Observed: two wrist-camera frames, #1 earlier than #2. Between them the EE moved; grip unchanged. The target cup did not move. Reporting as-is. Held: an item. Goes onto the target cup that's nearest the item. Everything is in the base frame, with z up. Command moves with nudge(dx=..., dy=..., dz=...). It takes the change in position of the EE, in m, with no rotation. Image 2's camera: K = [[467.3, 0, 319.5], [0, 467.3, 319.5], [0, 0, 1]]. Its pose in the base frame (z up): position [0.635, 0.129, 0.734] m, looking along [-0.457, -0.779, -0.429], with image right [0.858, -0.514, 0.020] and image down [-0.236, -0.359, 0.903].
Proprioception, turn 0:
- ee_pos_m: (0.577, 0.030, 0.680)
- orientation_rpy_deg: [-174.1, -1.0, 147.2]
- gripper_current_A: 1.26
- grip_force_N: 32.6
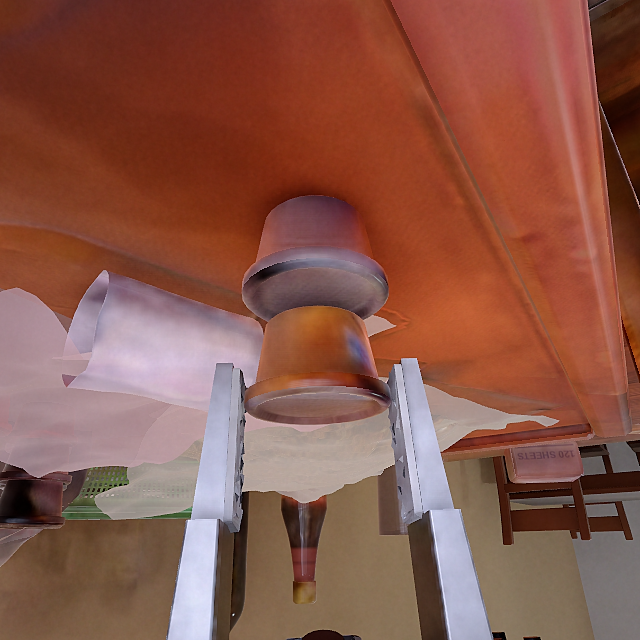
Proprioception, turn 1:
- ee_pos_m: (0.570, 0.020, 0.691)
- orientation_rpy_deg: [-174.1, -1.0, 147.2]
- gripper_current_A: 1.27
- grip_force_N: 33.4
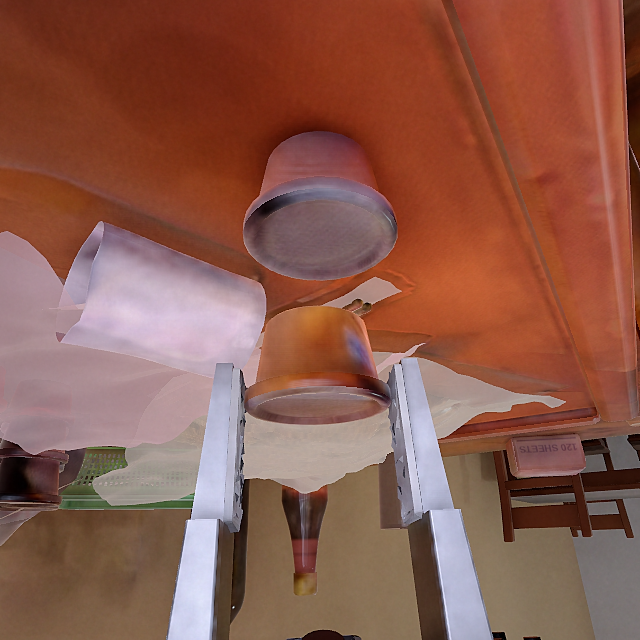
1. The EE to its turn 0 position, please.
nudge(dx=0.007, dy=0.010, dz=-0.011)
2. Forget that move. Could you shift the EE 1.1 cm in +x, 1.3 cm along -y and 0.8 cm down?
nudge(dx=0.011, dy=-0.013, dz=-0.008)
